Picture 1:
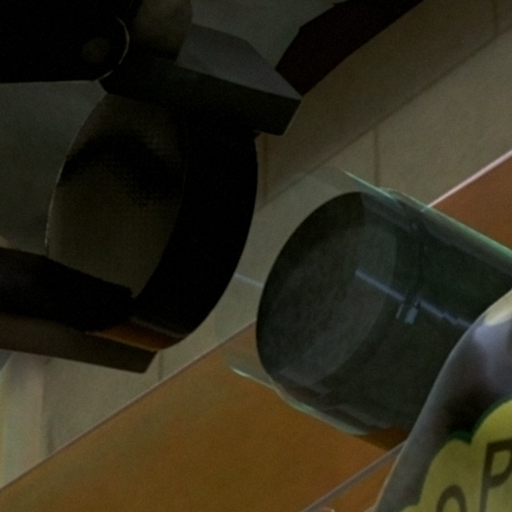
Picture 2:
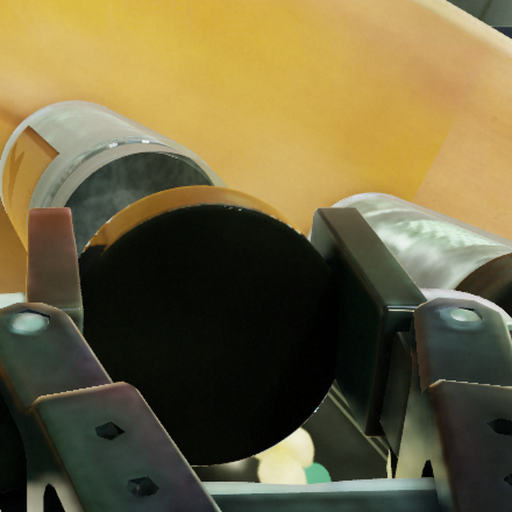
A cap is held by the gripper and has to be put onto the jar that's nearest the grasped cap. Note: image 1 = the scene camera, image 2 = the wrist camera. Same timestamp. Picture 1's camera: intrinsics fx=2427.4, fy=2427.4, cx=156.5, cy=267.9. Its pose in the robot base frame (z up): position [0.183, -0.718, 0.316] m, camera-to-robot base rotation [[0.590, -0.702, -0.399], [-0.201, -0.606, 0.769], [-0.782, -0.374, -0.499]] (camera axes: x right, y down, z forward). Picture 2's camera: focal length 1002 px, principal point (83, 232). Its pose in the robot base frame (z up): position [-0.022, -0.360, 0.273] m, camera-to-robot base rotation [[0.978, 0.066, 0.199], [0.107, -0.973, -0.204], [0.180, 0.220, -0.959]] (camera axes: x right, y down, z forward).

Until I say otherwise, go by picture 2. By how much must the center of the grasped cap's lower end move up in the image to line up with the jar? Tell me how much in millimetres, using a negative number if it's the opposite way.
4.3
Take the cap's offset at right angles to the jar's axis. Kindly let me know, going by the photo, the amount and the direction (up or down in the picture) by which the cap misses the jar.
Down, 4.3 mm
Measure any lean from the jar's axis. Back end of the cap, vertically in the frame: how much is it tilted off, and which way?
3°, down
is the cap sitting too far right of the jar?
yes
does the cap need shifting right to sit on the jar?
no
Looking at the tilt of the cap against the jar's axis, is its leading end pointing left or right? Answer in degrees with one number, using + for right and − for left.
8
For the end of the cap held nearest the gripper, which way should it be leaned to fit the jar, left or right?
right
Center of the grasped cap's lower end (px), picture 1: (180, 219)
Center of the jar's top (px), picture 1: (323, 288)
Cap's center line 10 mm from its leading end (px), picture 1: (129, 204)
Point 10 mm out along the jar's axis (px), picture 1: (280, 266)
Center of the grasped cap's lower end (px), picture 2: (195, 312)
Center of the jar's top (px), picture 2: (141, 241)
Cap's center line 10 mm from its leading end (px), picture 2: (204, 334)
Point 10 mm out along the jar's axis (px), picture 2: (153, 253)
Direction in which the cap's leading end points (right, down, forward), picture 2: [-0.05, -0.28, 0.96]
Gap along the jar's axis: 34.4 mm
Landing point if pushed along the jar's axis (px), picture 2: (146, 262)
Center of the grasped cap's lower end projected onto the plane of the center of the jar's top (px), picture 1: (335, 296)
